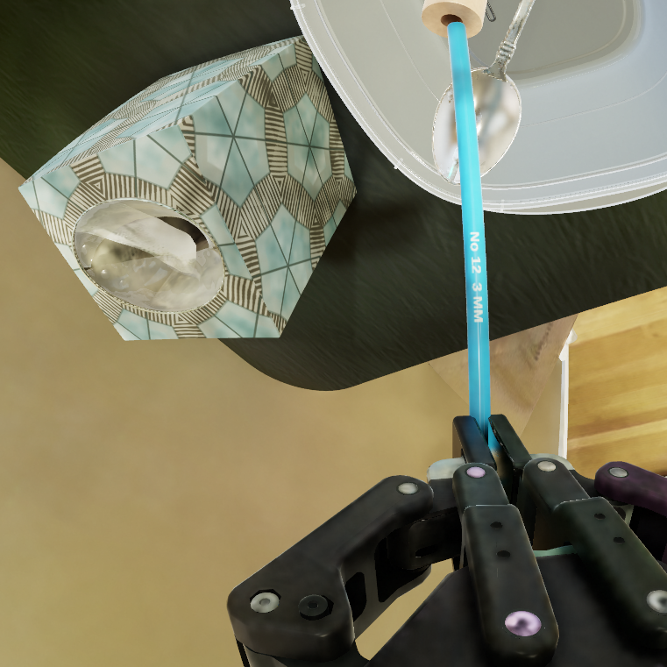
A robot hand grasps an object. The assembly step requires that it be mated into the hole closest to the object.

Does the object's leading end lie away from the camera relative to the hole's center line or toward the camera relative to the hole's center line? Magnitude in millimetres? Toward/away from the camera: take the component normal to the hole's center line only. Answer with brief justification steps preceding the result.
Leading end at (456, 25), hole at (451, 21)
Gap along the axis ≈ 0.9 mm
Pushed straight in, it lands at (456, 24)
Its miss has a component of 2.0 px away from the camera
Scale that way ≈ 1.55 px/mm
Offset = 2.0 / 1.55 = 1.3 mm
=> Away, 1.3 mm
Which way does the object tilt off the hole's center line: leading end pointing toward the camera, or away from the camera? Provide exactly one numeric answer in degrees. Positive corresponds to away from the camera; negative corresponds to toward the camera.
-2
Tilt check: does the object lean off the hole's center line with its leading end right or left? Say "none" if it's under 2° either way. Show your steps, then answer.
Leading end at (456, 25)
50 mm back along its center line: (466, 133)
If it were straight, that would be at (434, 128)
The difference has a component of 33.5 px right
At about 2.88 px/mm, that's 33.5 / 2.88 = 11.6 mm
Its rear end leans asin(11.6 / 50) = 13° that way, so its leading end points left
=> Left
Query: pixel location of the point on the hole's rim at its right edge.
(462, 23)
